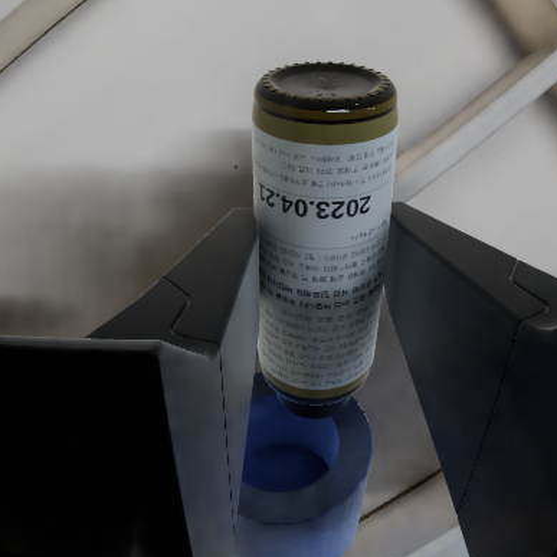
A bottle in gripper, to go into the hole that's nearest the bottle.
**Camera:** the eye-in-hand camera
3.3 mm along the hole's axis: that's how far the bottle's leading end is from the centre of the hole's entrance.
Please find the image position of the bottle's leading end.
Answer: (313, 391)

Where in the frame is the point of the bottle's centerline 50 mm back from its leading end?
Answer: (322, 190)

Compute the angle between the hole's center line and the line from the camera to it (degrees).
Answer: 29°

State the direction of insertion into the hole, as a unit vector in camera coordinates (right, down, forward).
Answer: [0.07, 0.84, 0.54]

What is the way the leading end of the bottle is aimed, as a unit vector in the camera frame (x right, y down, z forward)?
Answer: [0.03, 0.91, 0.41]

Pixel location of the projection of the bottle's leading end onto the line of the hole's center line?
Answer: (279, 433)

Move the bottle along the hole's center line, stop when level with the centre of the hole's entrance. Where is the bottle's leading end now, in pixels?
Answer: (313, 399)

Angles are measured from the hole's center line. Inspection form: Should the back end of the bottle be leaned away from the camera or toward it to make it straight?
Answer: The back end should be leaned 9° toward the camera.

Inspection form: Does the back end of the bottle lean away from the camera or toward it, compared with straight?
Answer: The back end leans 9° away from the camera.

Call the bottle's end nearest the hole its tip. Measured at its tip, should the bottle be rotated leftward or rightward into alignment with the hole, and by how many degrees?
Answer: Rightward, 2°

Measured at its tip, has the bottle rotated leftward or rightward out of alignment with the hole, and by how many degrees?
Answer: Leftward, 2°

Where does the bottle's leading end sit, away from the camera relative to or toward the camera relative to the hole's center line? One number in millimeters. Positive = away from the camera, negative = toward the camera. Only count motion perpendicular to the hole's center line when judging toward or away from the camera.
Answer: +11

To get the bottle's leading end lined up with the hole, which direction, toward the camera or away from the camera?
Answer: toward
